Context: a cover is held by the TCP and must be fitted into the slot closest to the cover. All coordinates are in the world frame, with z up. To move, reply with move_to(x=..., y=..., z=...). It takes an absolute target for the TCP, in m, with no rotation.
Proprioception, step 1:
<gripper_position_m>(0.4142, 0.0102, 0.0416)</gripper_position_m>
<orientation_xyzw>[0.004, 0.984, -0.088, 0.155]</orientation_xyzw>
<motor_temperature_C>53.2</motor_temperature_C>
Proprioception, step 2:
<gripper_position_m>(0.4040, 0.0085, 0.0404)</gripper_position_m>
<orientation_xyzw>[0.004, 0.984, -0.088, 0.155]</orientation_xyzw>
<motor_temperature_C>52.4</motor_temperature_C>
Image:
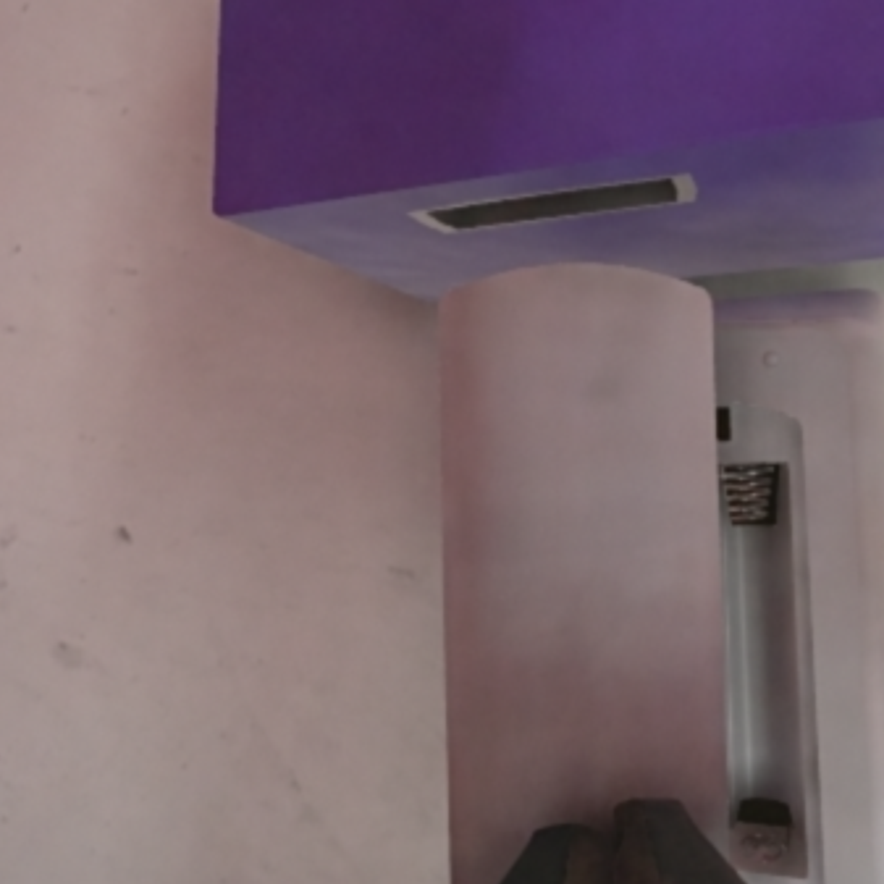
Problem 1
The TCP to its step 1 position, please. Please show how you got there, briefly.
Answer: Now at (0.4040, 0.0085, 0.0404)
Move by (0.0102, 0.0017, 0.0012)
x: 0.4040 + 0.0102 = 0.4142
y: 0.0085 + 0.0017 = 0.0102
z: 0.0404 + 0.0012 = 0.0416
So: move_to(x=0.4142, y=0.0102, z=0.0416)

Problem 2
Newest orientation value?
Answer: [0.004, 0.984, -0.088, 0.155]

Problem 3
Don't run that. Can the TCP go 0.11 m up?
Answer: move_to(x=0.4040, y=0.0085, z=0.1504)
